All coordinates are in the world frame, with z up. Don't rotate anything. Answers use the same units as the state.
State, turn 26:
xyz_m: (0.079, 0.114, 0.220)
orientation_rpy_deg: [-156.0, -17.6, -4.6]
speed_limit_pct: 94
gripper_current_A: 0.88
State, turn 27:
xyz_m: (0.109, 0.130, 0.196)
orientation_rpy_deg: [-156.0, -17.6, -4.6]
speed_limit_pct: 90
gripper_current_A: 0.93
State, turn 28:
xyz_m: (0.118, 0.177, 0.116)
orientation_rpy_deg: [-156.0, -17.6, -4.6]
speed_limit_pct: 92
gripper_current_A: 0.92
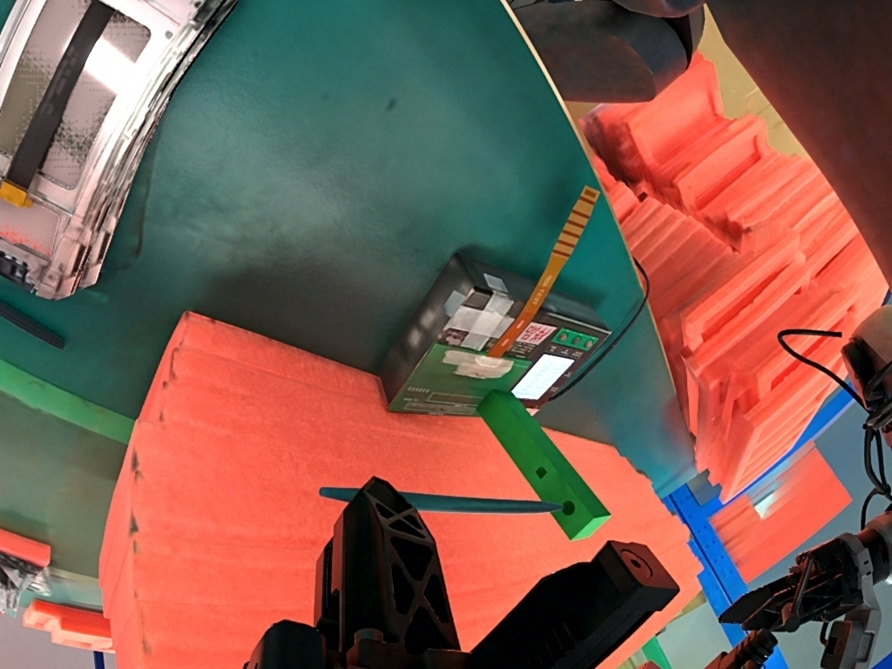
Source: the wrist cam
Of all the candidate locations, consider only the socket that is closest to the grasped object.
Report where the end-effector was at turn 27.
(0.109, 0.130, 0.196)
